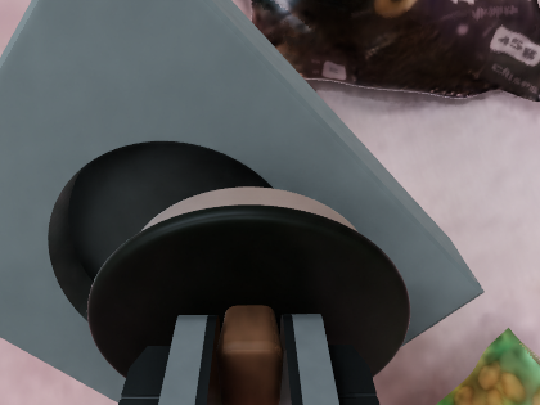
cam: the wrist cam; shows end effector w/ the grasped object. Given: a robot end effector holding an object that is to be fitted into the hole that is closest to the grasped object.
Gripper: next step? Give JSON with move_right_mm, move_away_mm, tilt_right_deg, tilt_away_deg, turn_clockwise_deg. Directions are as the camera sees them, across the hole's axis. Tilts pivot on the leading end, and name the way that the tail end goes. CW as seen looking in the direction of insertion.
{"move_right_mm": -17.0, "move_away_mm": 12.2, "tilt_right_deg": -4, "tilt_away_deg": -12, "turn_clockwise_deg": 0}
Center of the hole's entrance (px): [178, 269]
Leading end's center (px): [250, 287]
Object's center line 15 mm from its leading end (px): [250, 345]
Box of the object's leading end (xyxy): [126, 185, 373, 356]
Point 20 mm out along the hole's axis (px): [164, 317]
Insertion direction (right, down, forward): [0.01, -0.59, 0.81]
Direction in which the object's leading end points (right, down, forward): [-0.02, -0.75, 0.67]
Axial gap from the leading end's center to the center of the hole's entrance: 2.02 cm
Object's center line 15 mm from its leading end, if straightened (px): [247, 333]
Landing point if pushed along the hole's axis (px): [253, 241]
